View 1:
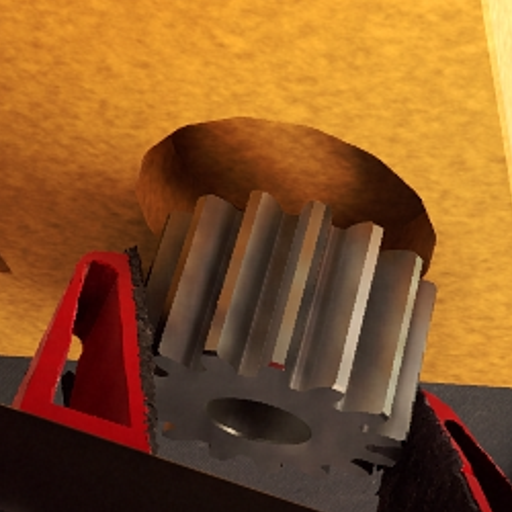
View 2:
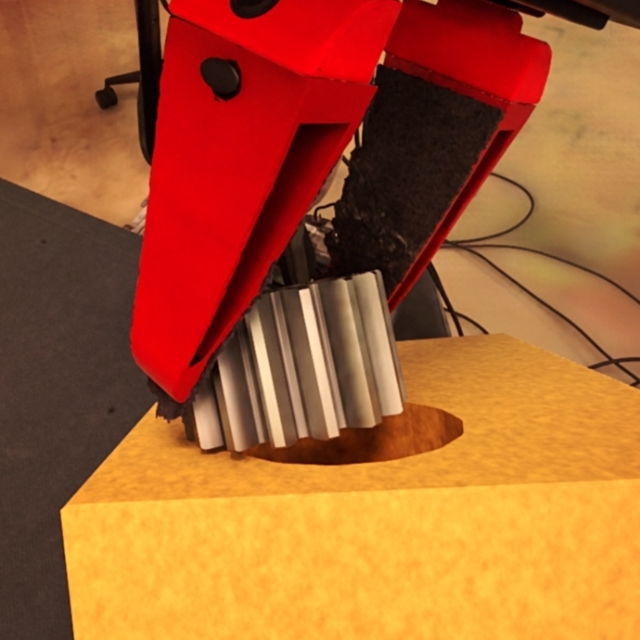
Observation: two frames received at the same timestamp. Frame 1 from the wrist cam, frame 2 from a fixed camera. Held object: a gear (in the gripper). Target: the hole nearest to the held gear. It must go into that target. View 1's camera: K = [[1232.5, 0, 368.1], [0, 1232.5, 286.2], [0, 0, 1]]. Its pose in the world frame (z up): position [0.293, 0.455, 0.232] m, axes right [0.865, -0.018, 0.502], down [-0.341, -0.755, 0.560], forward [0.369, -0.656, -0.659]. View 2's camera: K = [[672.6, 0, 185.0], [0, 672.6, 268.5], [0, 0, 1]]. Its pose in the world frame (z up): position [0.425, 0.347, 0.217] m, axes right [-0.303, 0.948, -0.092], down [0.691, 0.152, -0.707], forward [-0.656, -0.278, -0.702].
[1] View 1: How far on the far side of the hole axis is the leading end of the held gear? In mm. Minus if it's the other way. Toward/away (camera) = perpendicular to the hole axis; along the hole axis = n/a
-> 7
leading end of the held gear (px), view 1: [298, 269]
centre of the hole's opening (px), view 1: [284, 223]
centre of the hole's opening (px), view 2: [339, 427]
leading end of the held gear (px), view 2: [295, 418]

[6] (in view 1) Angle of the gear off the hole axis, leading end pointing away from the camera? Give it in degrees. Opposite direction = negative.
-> -6

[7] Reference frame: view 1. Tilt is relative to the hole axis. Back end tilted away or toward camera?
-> away
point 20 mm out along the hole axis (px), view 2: [328, 324]
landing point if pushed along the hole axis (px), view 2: [296, 430]
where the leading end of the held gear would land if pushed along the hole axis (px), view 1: [302, 256]
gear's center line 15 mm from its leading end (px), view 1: [274, 357]

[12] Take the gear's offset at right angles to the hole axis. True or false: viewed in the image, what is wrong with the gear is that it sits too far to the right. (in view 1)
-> True
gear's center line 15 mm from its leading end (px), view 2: [279, 342]

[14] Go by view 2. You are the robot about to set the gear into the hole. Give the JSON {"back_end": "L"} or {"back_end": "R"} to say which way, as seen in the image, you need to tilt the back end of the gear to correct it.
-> {"back_end": "R"}

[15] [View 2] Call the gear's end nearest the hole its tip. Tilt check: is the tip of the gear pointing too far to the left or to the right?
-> right
